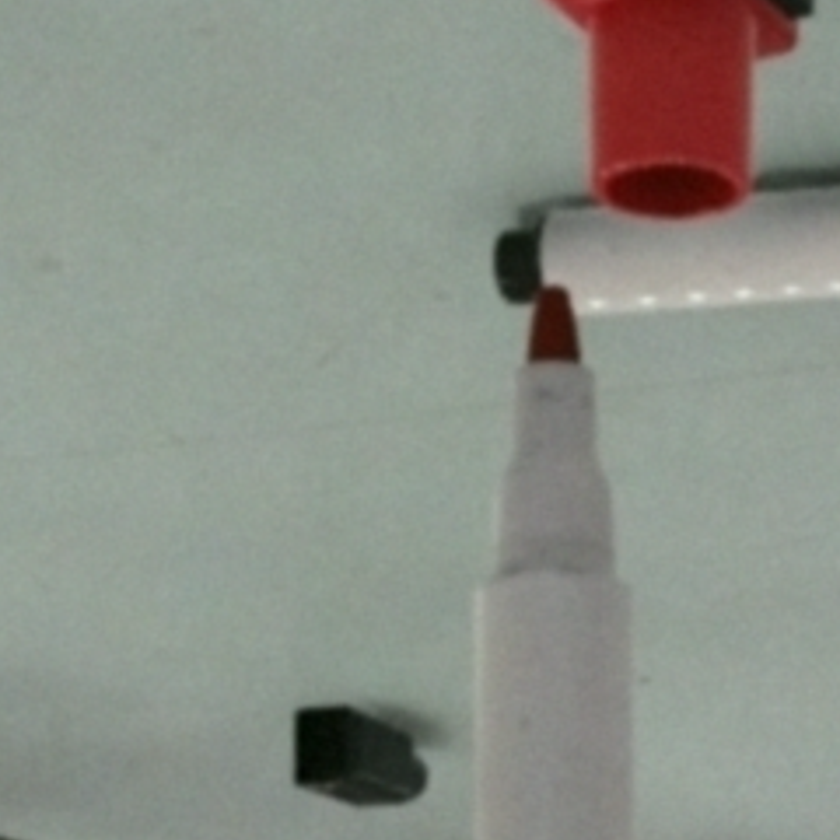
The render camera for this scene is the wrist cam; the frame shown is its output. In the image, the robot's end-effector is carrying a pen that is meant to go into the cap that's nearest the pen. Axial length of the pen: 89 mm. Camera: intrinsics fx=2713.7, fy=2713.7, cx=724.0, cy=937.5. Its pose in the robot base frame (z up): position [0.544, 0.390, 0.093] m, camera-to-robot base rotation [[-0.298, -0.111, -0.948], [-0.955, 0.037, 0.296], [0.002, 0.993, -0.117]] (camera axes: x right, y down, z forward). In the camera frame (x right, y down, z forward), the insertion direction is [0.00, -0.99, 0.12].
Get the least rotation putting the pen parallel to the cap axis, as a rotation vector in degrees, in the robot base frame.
[-1, -1, 0]
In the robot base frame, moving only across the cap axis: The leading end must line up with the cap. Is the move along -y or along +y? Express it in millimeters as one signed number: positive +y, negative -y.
-8.3
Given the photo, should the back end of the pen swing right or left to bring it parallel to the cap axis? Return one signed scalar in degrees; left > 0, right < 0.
+1
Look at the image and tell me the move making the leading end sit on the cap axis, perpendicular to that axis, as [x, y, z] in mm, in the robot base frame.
[3.1, -8.3, 0.0]
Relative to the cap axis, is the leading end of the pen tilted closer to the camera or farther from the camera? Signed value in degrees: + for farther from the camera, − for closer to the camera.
+1
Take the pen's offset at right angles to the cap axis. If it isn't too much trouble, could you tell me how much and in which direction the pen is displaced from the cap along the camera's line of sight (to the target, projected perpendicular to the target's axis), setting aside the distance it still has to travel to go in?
5.7 mm away from the camera
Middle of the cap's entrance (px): [671, 190]
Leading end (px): [553, 287]
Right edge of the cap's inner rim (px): [737, 191]
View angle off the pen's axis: 69°
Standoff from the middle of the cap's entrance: 3.7 mm
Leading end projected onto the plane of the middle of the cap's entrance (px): [553, 226]
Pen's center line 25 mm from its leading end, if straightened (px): [551, 709]
